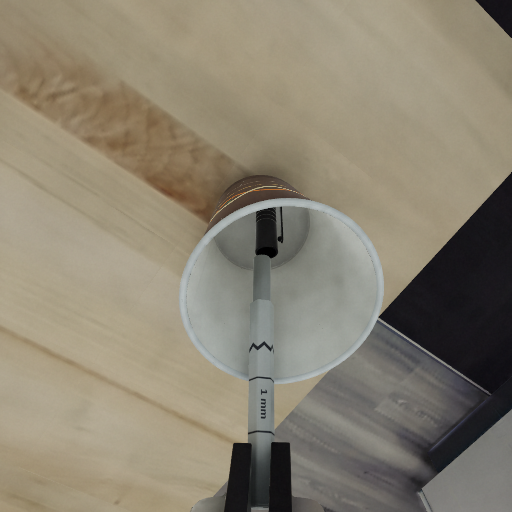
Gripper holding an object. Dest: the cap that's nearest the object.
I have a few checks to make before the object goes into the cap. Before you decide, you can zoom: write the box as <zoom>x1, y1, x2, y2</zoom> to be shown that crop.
<zoom>210, 220, 310, 320</zoom>
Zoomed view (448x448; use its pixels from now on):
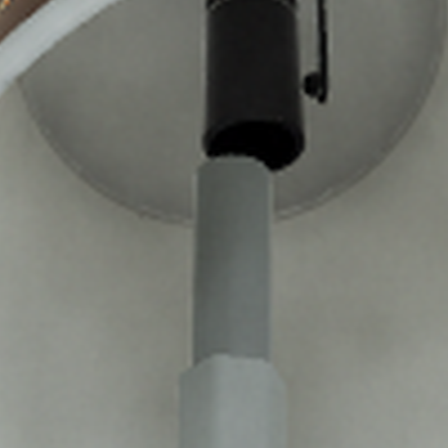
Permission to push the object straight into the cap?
No. Shift the object 2.5 mm right and 3.1 mm farther from the camera. Then push it straight in.
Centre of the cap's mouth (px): (253, 146)
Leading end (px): (232, 177)
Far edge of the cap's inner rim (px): (254, 171)
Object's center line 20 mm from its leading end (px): (232, 325)
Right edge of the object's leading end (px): (271, 177)
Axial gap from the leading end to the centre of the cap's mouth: 6.6 mm
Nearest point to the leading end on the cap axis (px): (254, 191)
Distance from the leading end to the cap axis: 4.0 mm
